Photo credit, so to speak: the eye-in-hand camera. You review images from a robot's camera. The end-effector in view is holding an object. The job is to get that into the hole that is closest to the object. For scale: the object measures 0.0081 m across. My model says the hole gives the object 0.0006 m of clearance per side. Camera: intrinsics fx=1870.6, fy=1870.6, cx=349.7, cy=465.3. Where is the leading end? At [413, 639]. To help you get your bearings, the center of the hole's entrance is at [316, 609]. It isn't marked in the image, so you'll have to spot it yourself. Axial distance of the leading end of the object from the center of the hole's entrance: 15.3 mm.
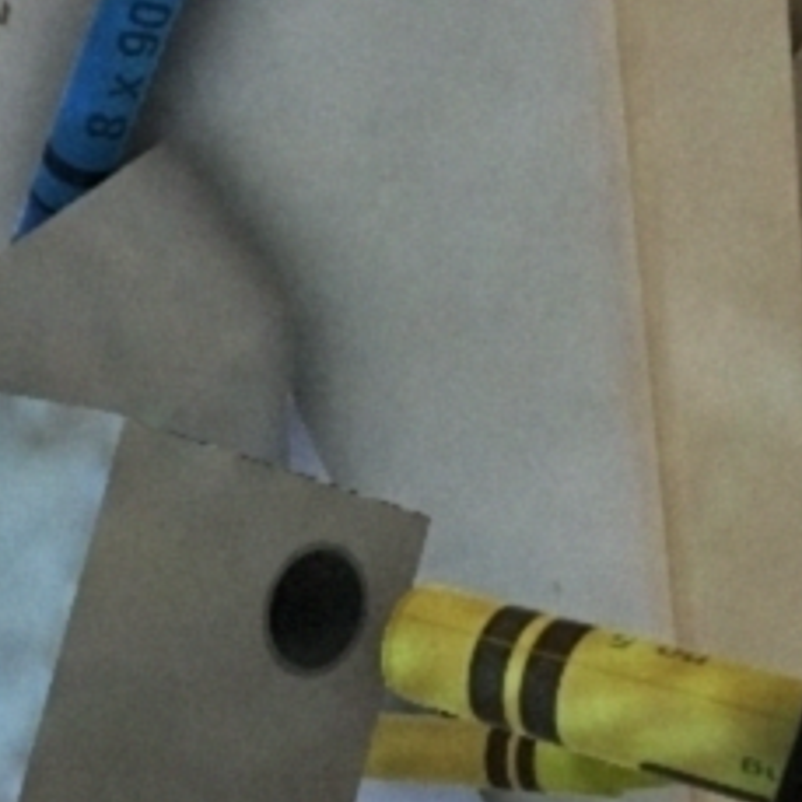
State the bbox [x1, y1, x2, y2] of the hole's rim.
[269, 549, 362, 669]
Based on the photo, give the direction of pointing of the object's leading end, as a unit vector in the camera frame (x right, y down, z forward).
[-0.80, -0.18, 0.57]
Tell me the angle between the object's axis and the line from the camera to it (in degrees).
58.3 degrees
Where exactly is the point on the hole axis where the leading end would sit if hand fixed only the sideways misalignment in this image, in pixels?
[456, 648]
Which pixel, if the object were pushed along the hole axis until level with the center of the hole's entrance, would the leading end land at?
[273, 600]
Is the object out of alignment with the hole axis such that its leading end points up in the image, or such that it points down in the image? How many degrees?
0.0 degrees
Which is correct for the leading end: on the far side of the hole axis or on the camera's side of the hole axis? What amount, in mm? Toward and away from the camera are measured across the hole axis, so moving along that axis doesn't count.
Camera's side, 4.4 mm
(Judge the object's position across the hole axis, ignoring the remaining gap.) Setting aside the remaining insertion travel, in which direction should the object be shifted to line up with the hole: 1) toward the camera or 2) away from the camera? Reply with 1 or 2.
2
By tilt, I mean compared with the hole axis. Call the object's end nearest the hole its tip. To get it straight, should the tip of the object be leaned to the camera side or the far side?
Lean it 13.3° to the far side.
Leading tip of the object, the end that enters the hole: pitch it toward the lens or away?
Away
